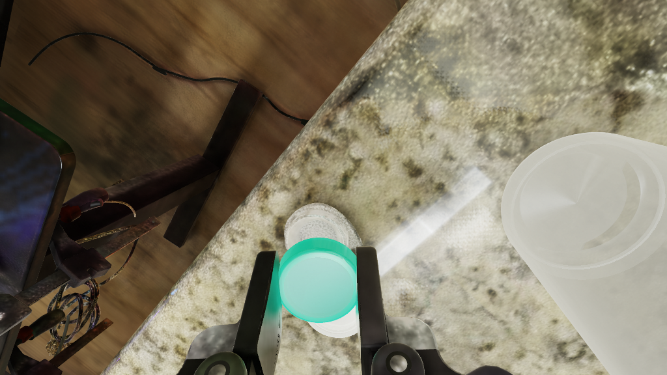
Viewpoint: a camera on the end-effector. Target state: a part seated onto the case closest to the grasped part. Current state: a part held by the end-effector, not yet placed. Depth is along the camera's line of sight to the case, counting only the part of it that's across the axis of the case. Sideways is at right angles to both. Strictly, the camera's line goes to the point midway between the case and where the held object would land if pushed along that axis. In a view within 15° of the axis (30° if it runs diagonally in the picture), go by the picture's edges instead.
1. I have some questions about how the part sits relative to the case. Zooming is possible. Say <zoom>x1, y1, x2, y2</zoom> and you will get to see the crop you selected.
<zoom>280, 170, 430, 320</zoom>
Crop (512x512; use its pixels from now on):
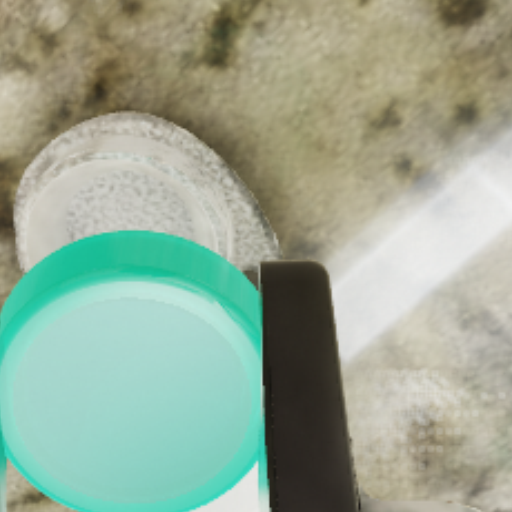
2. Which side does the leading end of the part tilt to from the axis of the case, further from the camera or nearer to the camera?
Further
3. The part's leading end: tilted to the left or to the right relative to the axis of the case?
Left
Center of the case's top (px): [121, 250]
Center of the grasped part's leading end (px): [136, 357]
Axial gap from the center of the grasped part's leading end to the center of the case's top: 22.4 mm
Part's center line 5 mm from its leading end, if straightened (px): [126, 383]
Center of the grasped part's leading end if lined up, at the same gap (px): [76, 344]
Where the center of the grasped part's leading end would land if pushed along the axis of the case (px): [172, 262]
